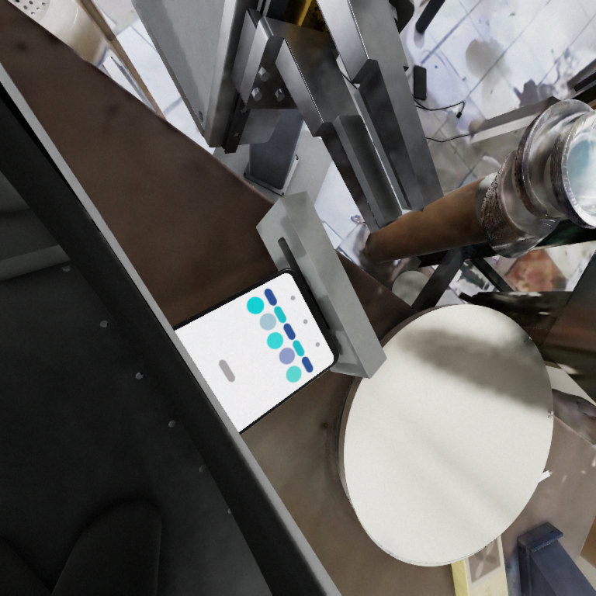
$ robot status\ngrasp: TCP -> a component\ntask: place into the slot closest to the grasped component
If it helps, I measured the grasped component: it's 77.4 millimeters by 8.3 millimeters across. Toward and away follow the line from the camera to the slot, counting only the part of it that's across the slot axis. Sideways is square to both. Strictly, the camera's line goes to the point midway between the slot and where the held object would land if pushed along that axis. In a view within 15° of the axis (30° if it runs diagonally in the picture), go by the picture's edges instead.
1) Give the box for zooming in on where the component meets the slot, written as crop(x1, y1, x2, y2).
crop(210, 230, 440, 460)
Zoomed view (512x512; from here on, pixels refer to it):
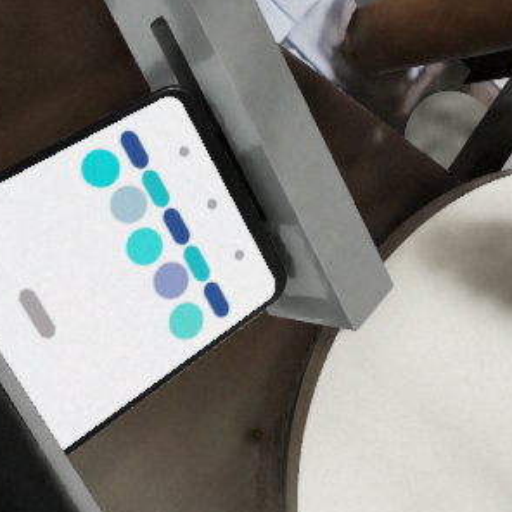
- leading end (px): (239, 184)
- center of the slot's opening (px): (211, 128)
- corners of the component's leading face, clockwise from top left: (185, 90), (193, 86), (292, 276), (280, 271)
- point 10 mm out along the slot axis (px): (189, 141)
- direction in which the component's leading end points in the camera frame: [0.82, -0.48, 0.30]
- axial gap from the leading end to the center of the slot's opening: 3.6 mm
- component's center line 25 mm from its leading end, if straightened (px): (182, 224)
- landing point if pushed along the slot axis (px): (246, 178)
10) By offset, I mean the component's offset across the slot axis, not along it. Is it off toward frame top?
No
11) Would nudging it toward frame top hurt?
No
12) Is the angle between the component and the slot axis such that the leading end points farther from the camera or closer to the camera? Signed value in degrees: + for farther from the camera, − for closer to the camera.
-15
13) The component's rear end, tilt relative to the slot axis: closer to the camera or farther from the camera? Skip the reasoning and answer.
farther
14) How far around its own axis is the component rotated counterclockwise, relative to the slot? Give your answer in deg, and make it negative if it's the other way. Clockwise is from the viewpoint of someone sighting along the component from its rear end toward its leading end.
-1
